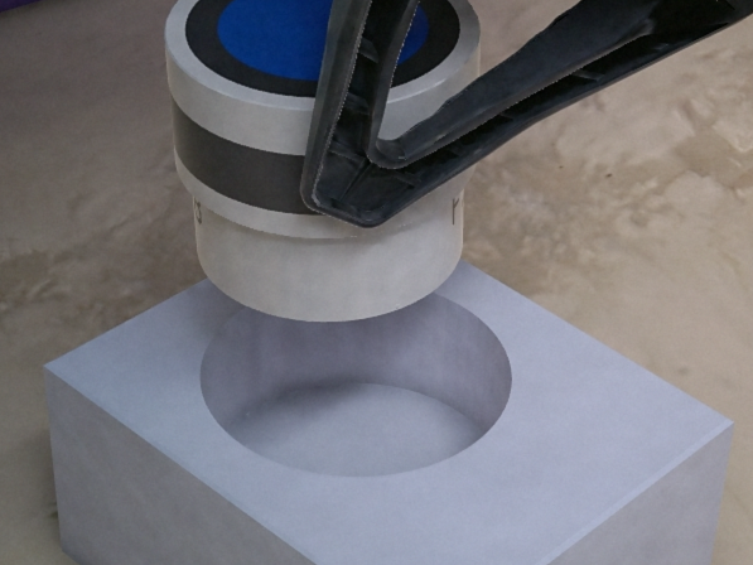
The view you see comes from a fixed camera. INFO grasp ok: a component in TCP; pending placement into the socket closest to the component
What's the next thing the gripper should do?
Move the component 5.3 mm right and 4.8 mm toward the camera. Then slide it straight in.
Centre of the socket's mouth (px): (357, 372)
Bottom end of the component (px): (331, 242)
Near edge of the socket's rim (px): (356, 476)
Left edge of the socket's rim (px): (200, 370)
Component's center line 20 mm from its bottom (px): (328, 152)
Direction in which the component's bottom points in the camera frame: [-0.06, 0.79, 0.61]
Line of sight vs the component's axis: 54°
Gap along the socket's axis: 27.3 mm
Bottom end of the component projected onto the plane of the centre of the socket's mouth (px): (330, 356)
